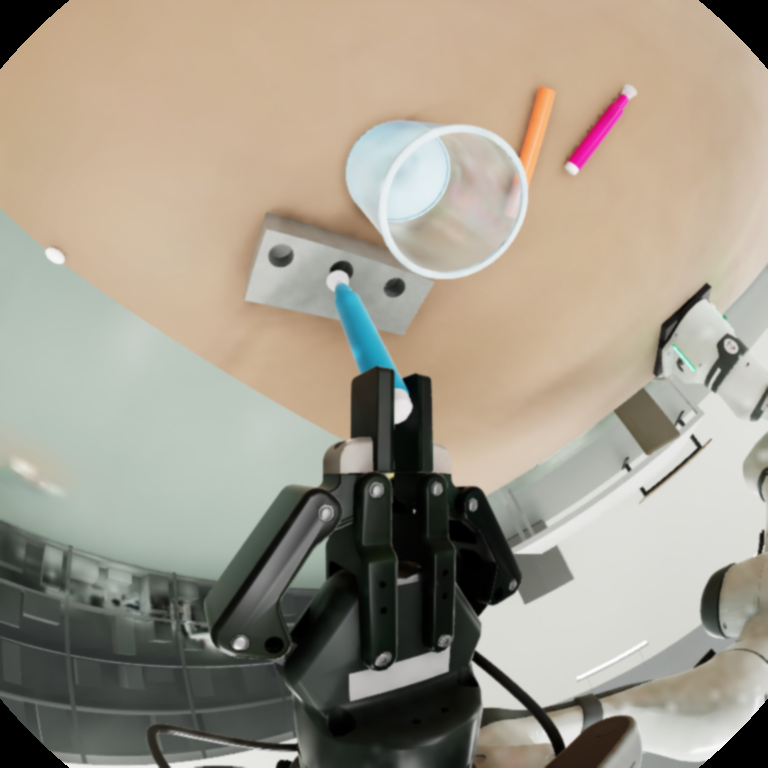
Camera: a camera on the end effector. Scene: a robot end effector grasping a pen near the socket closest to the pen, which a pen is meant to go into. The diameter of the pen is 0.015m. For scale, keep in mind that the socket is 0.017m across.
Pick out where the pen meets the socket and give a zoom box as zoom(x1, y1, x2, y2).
zoom(260, 220, 370, 330)
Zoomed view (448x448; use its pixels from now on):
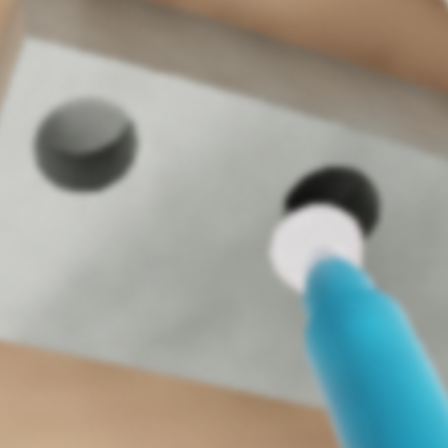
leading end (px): [314, 243]
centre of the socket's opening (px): [331, 211]
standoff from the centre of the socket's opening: 12.9 mm
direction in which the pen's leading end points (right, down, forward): [-0.28, -0.63, 0.72]
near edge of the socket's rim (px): [314, 170]
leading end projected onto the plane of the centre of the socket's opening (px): [300, 209]

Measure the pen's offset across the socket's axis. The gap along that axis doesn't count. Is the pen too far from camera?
No

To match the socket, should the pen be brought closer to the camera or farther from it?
Farther
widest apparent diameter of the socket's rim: 100 px
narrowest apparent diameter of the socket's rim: 85 px
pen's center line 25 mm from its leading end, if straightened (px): [345, 319]
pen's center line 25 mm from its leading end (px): [343, 307]

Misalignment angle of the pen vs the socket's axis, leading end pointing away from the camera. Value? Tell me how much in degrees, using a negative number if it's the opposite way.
5

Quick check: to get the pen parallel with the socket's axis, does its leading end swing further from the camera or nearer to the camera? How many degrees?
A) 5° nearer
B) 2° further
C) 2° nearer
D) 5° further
A
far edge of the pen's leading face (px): [329, 278]
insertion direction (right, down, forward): [-0.29, -0.69, 0.66]
